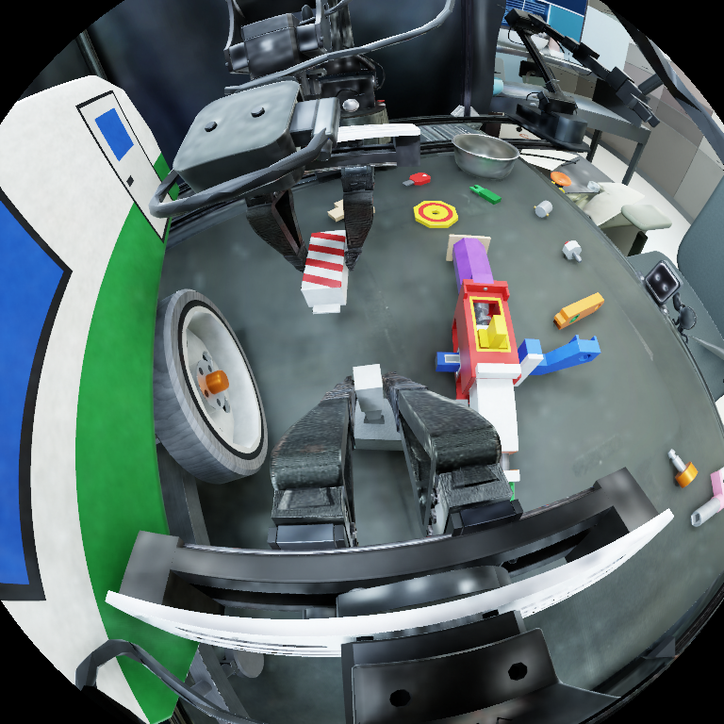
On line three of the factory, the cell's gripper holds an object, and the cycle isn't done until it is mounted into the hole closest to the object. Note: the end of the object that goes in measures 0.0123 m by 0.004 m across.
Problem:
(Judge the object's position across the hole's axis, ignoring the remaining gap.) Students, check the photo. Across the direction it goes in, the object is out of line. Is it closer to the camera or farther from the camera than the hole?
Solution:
Closer
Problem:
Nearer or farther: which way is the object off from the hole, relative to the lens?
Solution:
Nearer
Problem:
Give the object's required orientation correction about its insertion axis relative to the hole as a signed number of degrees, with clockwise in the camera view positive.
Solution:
10°
